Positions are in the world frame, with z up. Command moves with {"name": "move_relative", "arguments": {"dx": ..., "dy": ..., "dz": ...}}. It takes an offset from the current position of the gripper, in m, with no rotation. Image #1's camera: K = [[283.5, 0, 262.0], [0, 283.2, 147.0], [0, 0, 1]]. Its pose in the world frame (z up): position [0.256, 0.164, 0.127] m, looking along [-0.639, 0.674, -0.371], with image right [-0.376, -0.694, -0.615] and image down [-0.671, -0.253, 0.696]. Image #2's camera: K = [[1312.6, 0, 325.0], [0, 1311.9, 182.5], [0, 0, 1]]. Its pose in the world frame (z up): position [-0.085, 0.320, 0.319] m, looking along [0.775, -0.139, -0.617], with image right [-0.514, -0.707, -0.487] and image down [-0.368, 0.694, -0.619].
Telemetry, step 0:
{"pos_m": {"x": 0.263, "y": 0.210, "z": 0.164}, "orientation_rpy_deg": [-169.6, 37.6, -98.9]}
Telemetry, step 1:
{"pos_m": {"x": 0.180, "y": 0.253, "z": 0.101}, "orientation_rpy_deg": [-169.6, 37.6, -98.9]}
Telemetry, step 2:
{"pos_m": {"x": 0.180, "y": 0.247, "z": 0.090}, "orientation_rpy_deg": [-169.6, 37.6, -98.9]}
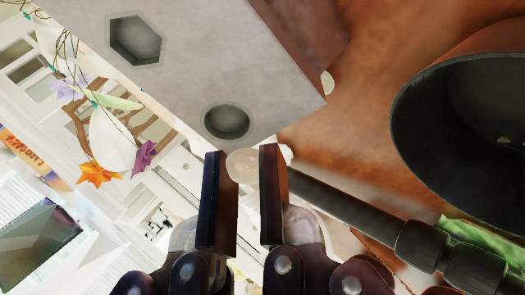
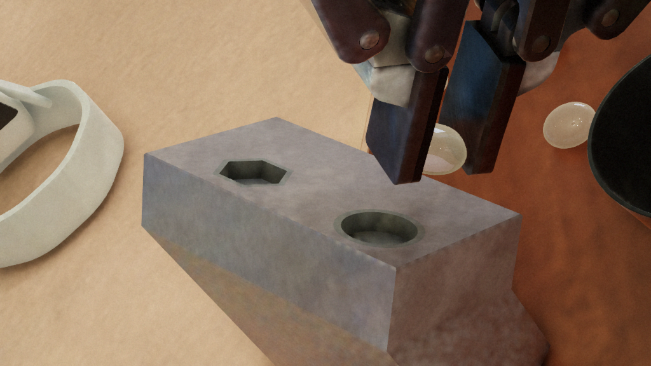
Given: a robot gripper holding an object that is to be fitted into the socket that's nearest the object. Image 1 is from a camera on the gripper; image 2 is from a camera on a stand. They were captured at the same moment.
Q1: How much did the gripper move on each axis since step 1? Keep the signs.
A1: {"x": 0.000, "y": -0.006, "z": -0.011}
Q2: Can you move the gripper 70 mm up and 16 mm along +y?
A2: {"name": "move_relative", "arguments": {"dx": 0.000, "dy": 0.016, "dz": 0.070}}
